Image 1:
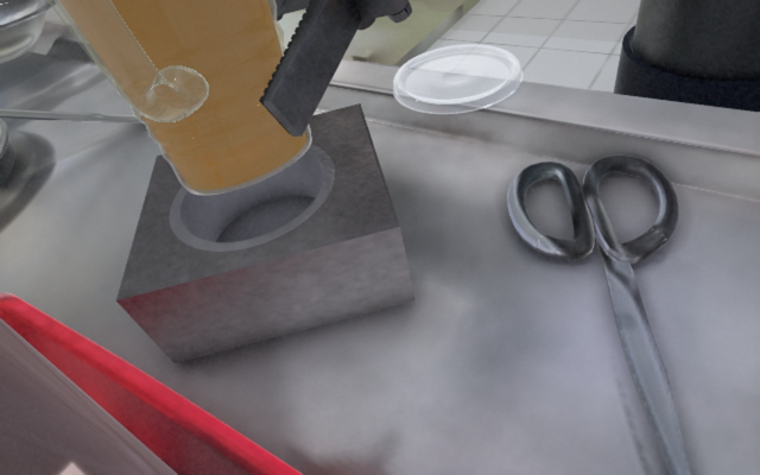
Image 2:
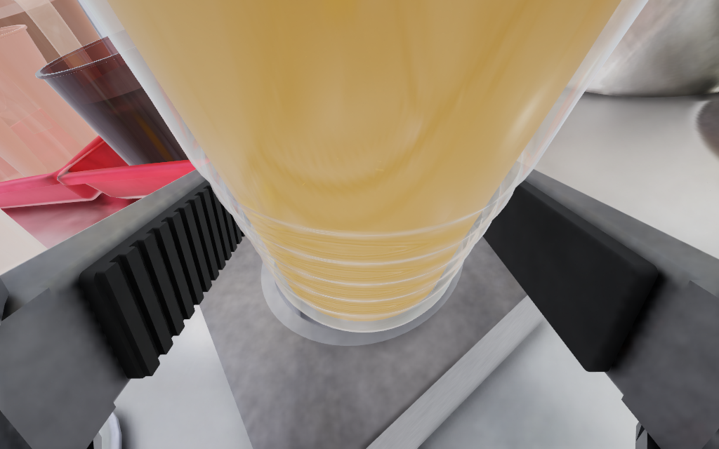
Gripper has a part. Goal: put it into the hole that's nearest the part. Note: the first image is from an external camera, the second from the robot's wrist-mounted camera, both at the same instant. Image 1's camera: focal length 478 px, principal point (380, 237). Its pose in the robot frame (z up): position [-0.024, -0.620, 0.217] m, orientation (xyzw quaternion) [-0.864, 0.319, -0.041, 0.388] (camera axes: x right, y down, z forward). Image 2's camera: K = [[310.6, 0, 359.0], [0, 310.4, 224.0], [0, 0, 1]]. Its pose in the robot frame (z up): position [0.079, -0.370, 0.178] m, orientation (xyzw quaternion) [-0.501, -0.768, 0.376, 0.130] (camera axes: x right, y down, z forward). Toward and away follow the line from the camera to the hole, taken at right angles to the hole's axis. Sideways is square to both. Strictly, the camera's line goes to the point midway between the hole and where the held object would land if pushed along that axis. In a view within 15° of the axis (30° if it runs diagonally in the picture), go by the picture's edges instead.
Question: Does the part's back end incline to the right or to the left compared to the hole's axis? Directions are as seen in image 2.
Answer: right
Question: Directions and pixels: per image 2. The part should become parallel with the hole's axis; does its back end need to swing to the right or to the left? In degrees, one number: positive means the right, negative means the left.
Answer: -8.3
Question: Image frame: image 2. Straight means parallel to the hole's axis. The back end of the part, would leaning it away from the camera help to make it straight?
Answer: Yes
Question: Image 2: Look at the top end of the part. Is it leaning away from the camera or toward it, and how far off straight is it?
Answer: Toward the camera, 9.4 degrees
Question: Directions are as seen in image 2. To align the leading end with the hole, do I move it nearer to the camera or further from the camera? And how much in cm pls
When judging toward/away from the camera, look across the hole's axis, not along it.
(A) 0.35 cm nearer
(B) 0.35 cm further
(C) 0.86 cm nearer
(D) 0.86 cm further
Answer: D
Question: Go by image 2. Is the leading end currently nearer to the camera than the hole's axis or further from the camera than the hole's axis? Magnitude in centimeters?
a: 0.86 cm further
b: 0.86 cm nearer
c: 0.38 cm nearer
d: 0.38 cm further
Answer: b
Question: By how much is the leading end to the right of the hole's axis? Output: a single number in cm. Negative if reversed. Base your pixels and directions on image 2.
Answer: 0.17
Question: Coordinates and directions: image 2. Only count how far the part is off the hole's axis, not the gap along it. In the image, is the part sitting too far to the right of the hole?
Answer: Yes
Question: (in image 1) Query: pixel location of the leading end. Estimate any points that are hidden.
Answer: (250, 162)
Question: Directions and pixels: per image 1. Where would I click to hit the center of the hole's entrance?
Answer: (252, 188)
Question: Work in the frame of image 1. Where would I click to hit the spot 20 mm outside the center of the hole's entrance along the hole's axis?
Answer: (236, 154)
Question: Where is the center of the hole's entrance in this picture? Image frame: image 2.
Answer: (358, 247)
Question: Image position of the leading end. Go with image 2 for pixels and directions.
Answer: (362, 247)
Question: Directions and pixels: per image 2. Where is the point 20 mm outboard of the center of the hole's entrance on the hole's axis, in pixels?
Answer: (348, 211)
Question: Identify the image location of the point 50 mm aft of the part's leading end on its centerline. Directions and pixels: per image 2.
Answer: (363, 130)
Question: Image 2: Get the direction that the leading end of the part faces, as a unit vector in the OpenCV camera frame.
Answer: [0.00, 0.62, 0.78]
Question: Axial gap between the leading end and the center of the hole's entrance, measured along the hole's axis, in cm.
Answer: 0.88 cm
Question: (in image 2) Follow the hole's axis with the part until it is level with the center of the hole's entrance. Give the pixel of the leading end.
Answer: (366, 262)
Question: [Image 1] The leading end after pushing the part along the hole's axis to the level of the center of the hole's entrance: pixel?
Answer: (256, 177)
